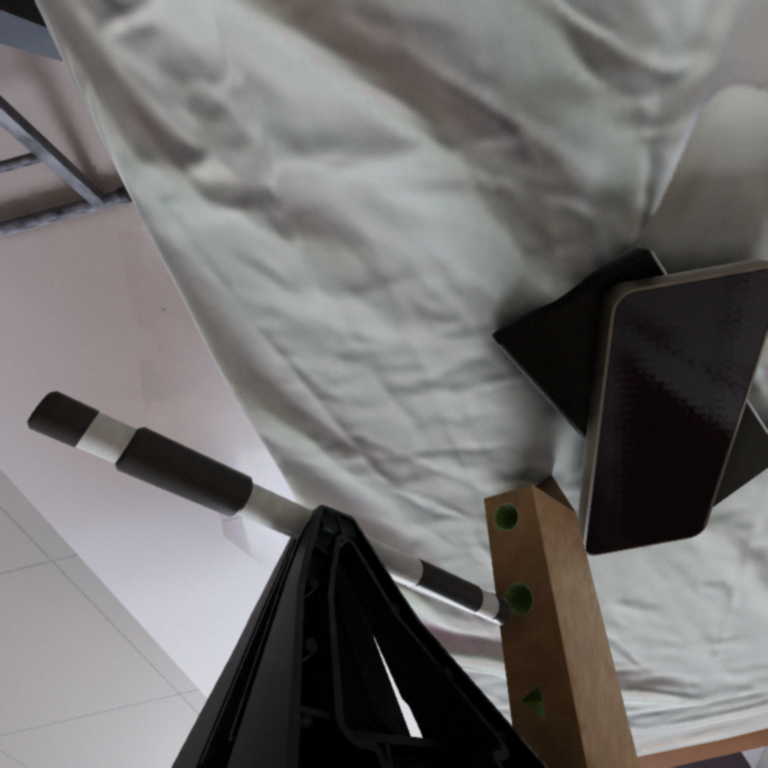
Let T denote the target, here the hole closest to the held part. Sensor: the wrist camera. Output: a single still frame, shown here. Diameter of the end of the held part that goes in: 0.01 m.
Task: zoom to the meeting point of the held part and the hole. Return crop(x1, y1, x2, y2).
crop(440, 560, 570, 690)
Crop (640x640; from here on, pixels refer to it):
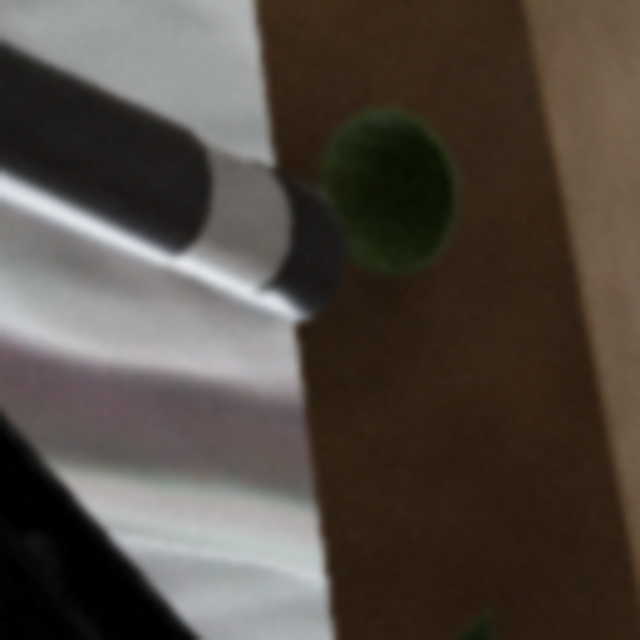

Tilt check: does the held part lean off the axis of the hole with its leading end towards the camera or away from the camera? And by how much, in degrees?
9 degrees towards

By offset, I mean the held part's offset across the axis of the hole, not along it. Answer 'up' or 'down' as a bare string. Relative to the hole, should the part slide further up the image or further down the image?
up

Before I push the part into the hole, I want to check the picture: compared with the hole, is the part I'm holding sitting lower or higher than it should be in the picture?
lower

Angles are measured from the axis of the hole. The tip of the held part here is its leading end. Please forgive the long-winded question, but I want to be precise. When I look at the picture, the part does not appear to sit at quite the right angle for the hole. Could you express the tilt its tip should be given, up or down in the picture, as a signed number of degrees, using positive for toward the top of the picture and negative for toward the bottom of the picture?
+6°

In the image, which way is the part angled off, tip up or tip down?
Tip down
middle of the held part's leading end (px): (303, 254)
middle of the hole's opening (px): (388, 190)
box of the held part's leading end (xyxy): [251, 187, 356, 324]
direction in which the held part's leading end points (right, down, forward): [0.75, 0.51, 0.43]
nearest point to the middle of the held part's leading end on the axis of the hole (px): (316, 168)
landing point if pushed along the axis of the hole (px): (376, 273)
